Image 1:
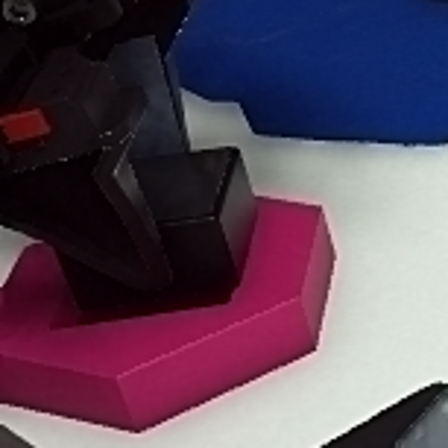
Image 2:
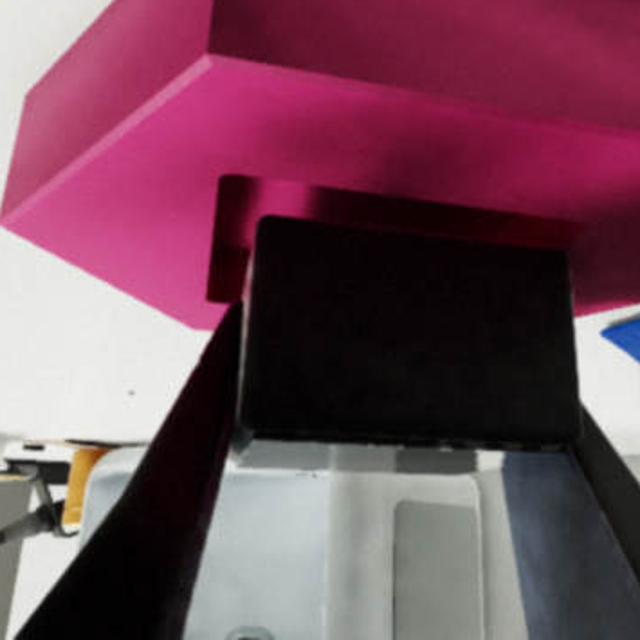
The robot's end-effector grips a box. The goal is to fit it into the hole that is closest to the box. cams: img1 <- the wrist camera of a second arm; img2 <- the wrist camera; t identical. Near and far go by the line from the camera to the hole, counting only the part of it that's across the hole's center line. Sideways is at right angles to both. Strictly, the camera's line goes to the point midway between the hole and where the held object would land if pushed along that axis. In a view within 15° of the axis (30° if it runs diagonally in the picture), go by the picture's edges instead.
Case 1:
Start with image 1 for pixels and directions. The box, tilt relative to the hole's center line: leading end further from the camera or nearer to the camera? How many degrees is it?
0°

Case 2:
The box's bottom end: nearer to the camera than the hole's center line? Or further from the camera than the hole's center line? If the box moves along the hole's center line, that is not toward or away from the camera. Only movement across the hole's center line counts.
further

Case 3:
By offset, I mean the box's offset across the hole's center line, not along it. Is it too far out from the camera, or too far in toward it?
Too far out from the camera, 2 mm.

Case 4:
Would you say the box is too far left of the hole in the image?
No

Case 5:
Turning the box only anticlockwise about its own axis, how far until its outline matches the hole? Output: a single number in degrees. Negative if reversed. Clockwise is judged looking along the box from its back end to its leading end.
-1

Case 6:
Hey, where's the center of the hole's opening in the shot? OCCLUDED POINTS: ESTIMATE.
(157, 270)

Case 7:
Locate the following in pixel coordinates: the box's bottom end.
(174, 261)

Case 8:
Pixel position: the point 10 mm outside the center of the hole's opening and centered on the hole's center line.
(149, 247)

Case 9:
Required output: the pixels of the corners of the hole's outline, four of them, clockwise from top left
(91, 239), (255, 217), (229, 303), (47, 330)

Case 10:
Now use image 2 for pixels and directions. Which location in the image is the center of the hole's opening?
(370, 268)

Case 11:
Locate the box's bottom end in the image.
(383, 283)

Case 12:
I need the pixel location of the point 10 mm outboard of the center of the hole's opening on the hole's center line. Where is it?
(369, 325)

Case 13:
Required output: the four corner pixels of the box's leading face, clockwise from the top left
(258, 207), (573, 246), (461, 330), (238, 310)

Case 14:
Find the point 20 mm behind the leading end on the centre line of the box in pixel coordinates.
(380, 394)

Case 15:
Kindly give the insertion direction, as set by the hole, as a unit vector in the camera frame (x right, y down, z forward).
[0.01, -0.94, 0.34]

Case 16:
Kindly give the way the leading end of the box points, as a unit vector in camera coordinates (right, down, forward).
[0.01, -0.94, 0.34]

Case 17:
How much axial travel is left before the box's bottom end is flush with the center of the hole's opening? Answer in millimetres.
1 mm

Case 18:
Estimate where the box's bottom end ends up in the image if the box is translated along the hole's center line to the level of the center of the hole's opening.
(383, 280)

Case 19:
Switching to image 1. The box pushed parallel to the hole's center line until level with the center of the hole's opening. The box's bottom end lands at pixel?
(175, 262)

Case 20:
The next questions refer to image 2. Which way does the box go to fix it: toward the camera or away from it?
Toward the camera, 6 mm.

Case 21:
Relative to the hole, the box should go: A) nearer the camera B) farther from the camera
A
